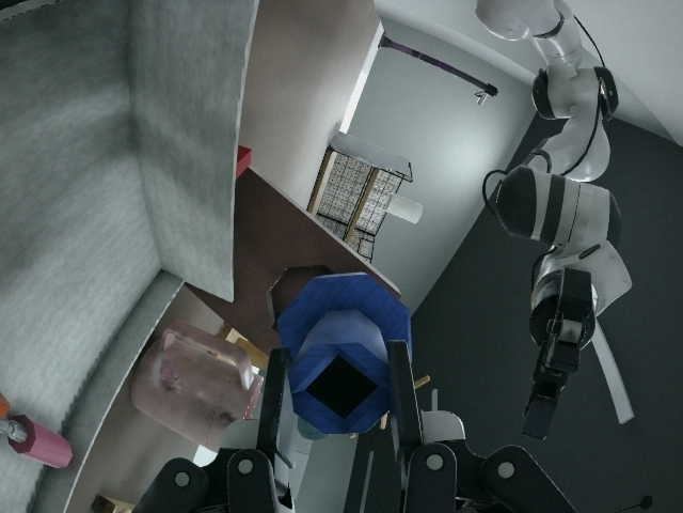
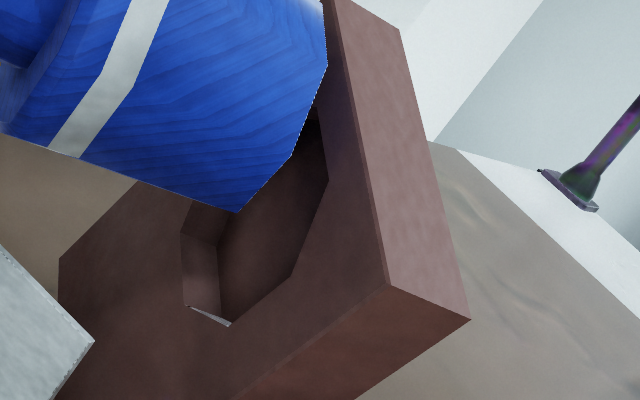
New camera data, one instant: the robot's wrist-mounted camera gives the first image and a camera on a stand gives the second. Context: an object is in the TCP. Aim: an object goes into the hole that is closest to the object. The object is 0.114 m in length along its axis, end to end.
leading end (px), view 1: [347, 316]
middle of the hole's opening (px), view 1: [310, 308]
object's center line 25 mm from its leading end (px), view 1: [346, 325]
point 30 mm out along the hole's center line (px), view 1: [304, 324]
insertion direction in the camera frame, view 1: [0.02, -0.15, 0.99]
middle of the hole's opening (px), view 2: [248, 208]
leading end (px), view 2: [261, 106]
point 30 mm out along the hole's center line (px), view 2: [157, 168]
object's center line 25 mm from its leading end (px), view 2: [180, 67]
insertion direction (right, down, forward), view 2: [0.75, 0.35, 0.56]
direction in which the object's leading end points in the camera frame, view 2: [0.81, 0.36, 0.45]
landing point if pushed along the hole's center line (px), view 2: [291, 121]
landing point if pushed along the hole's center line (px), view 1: [347, 311]
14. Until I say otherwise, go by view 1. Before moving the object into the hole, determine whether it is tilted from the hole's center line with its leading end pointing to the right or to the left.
right
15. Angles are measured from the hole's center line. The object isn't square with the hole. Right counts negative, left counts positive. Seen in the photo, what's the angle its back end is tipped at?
2°
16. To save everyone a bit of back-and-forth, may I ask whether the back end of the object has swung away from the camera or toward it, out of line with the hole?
Toward
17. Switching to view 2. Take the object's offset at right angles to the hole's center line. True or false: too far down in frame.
False
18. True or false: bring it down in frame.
True
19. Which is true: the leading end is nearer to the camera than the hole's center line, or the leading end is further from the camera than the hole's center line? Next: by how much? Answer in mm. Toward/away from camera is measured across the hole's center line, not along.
1 mm nearer
